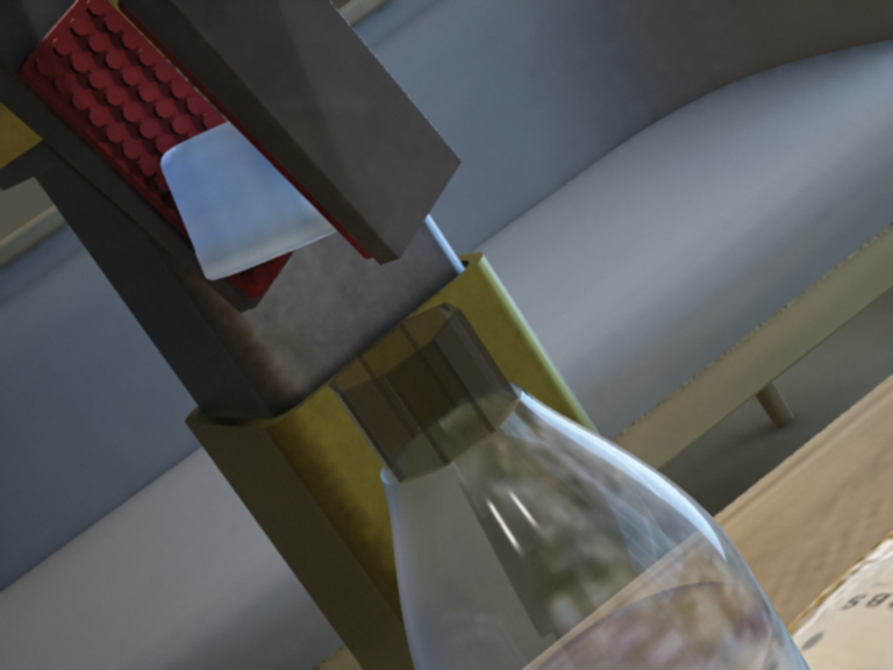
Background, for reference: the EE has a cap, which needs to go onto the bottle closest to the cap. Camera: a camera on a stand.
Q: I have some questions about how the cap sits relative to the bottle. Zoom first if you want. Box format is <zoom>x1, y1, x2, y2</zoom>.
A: <zoom>130, 140, 500, 510</zoom>
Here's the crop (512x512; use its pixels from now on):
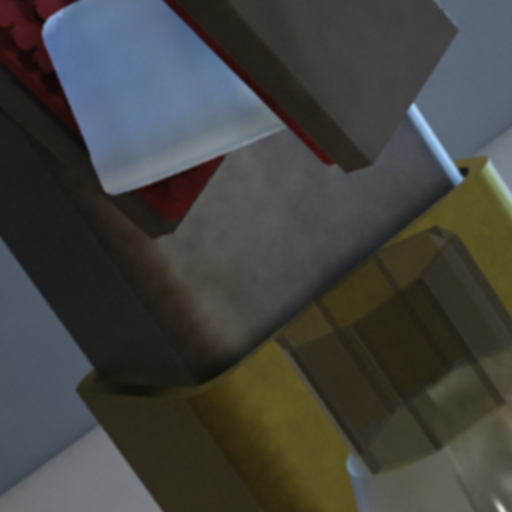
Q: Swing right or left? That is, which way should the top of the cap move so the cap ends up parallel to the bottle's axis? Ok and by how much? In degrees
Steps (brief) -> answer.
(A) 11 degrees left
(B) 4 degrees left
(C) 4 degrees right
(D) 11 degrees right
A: Leading end at (231, 147)
10 mm back along its center line: (198, 70)
If it were straight, that would be at (184, 78)
The difference has a component of 15.9 px right
At about 8.4 px/mm, that's 15.9 / 8.4 = 1.9 mm
Its top leans asin(1.9 / 10) = 11° that way, so its leading end points left
So: A
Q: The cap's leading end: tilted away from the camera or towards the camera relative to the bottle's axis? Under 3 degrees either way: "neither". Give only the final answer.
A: towards
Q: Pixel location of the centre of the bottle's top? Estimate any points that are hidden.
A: (364, 287)
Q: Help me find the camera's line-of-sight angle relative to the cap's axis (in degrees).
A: 89 degrees
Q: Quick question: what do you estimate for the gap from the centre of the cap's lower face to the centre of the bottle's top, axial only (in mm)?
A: 23.1 mm
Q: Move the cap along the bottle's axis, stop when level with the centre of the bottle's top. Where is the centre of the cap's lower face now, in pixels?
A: (336, 302)
